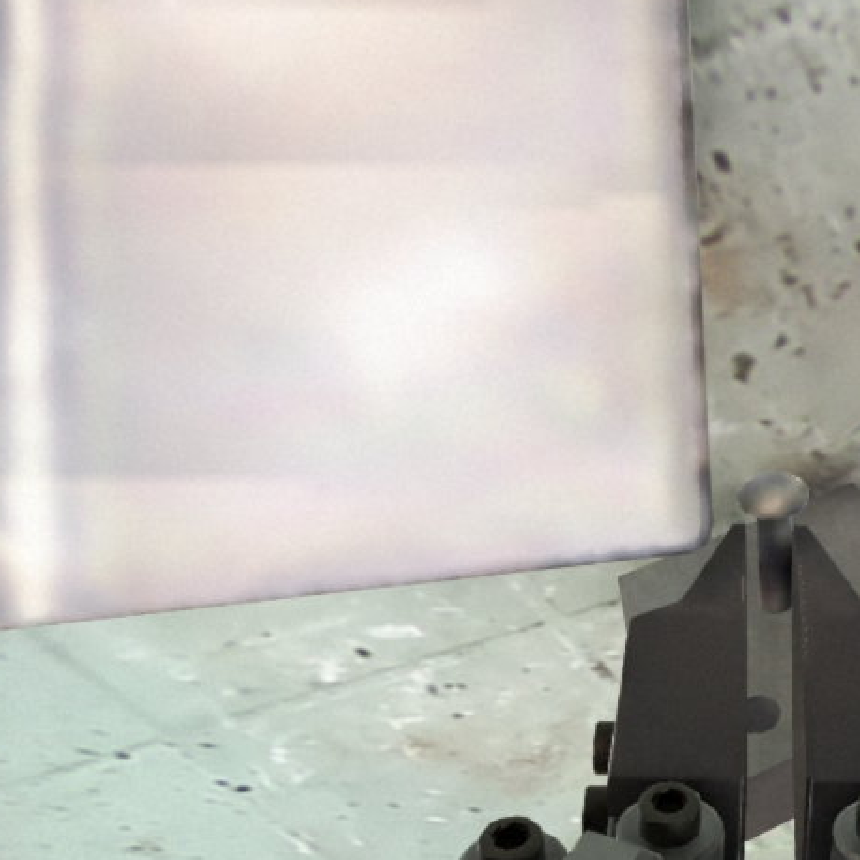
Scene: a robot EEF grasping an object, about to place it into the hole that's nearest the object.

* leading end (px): [776, 603]
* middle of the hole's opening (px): [757, 714]
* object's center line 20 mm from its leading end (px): [773, 483]
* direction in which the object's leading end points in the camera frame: [0.02, 0.81, 0.58]
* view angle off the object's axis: 49°
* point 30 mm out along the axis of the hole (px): [749, 582]
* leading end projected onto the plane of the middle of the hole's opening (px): [781, 722]
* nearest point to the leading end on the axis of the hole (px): [749, 595]
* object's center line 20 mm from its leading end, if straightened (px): [772, 499]
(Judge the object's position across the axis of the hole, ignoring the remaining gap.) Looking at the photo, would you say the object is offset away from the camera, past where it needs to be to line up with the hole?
No
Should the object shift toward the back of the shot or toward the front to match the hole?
Toward the back
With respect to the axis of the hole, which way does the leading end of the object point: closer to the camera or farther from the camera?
closer
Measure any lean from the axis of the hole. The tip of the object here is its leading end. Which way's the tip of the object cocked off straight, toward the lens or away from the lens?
Toward
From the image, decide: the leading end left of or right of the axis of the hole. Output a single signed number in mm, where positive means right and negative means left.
3.6
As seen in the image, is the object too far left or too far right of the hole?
Too far right
